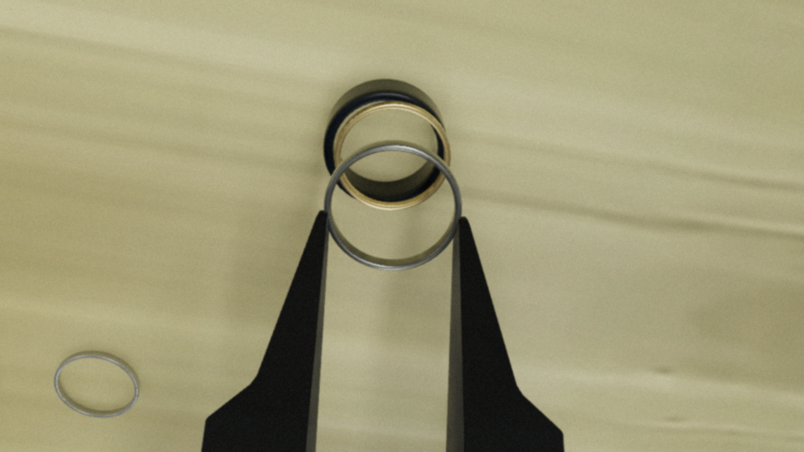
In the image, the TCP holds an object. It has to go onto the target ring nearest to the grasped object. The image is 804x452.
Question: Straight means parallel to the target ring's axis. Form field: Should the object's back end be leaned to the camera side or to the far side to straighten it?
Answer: The back end should be leaned 5° to the far side.
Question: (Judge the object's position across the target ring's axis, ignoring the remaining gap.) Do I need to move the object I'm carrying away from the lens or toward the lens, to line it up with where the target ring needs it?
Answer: I need to move it away from the lens.
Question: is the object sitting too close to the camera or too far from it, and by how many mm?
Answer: too close to the camera, 2.8 mm
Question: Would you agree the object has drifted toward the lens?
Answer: Yes
